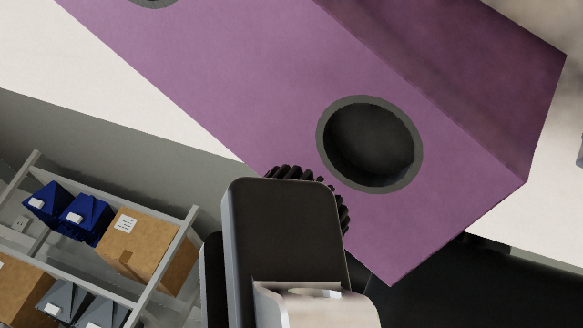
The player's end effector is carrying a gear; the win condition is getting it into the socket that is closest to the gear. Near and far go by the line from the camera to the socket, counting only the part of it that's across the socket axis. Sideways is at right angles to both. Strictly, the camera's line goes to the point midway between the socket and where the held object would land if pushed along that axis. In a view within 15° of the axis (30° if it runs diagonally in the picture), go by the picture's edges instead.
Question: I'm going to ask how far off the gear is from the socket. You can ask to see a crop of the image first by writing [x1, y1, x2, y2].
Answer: [180, 30, 470, 320]
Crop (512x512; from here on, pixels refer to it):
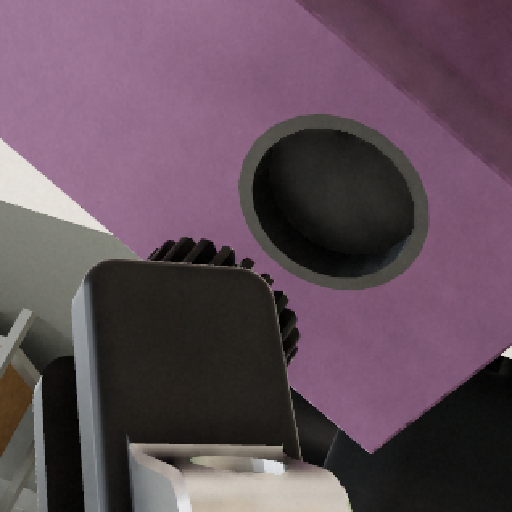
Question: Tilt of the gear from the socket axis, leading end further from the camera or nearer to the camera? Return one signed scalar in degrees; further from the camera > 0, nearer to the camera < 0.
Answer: -13
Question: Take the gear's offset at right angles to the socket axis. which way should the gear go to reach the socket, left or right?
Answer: right
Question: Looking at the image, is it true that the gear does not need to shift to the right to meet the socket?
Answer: No
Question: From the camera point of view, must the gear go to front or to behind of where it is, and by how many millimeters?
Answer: To behind, 1 mm
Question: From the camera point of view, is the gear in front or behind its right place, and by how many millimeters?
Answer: In front, 1 mm
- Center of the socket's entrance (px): (331, 205)
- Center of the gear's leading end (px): (223, 304)
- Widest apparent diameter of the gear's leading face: 175 px
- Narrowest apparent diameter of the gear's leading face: 104 px
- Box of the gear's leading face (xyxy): [149, 234, 301, 369]
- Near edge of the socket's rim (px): (373, 145)
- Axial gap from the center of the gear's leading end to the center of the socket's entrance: 33 mm
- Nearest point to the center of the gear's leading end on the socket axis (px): (250, 328)
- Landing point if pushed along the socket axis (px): (308, 185)
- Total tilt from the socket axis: 13°
